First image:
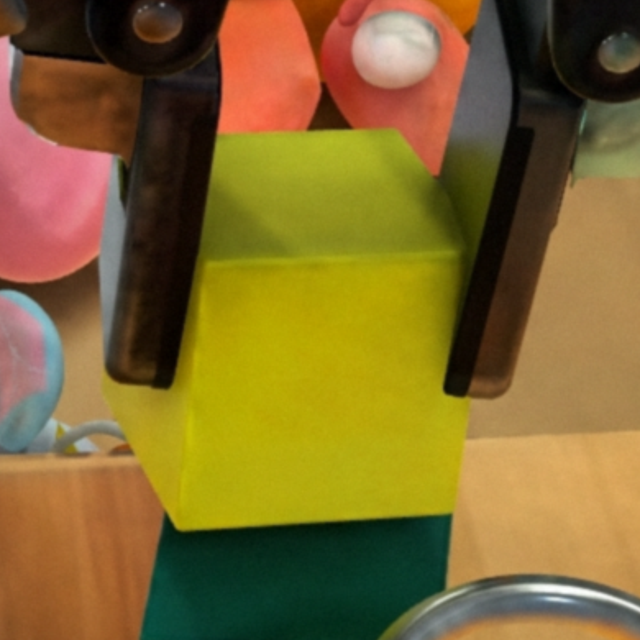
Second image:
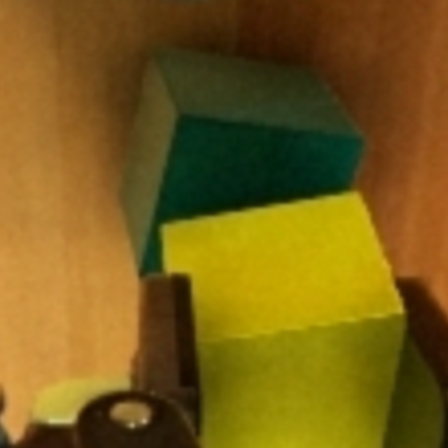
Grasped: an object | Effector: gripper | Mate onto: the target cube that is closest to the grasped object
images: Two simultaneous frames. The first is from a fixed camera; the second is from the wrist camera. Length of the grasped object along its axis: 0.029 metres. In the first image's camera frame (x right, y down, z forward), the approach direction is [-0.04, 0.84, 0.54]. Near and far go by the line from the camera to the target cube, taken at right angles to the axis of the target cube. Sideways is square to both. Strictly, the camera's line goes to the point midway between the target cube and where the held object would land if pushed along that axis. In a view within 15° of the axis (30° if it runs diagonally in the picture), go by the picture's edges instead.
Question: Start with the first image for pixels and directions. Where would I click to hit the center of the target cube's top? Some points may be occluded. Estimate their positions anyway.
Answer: (300, 562)
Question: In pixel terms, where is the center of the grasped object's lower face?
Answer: (274, 454)
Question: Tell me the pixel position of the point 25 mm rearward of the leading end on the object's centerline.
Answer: (300, 230)
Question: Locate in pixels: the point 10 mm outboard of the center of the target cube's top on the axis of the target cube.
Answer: (303, 478)
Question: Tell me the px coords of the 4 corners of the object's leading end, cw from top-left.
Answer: (98, 394), (365, 381), (456, 516), (176, 534)
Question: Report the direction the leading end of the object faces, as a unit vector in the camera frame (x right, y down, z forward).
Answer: [-0.12, 0.87, 0.47]
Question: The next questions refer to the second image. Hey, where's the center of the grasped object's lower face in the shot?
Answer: (269, 285)
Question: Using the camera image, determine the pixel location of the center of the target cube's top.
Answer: (250, 213)
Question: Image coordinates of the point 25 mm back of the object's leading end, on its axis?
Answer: (294, 394)
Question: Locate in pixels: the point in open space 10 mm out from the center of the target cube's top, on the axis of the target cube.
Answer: (264, 245)
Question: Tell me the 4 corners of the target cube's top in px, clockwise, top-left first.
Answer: (178, 112), (369, 139), (315, 303), (136, 283)
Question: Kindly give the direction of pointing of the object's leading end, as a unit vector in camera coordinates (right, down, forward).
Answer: [0.02, -0.54, 0.84]
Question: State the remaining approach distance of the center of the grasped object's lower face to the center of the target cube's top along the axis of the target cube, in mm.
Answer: 8 mm
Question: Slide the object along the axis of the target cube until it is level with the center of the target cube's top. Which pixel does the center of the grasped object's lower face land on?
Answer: (258, 259)
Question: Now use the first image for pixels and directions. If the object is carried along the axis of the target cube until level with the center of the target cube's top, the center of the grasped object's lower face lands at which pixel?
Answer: (273, 517)
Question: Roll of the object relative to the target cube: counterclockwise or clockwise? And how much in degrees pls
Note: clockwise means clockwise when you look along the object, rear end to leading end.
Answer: counterclockwise, 22 degrees
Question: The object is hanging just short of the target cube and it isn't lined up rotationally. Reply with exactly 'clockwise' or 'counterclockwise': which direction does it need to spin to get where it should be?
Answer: clockwise
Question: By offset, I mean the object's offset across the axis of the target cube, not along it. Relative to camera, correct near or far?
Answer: Near
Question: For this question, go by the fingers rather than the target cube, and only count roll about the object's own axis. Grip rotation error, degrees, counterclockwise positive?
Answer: +12°
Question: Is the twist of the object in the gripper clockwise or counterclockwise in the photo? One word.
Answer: counterclockwise
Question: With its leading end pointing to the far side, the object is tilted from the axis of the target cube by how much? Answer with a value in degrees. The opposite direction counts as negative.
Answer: -4
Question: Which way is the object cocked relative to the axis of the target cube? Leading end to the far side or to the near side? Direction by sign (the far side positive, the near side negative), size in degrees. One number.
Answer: -4
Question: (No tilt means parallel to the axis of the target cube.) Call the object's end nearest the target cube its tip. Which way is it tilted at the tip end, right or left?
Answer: left
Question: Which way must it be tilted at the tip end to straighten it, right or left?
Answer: right
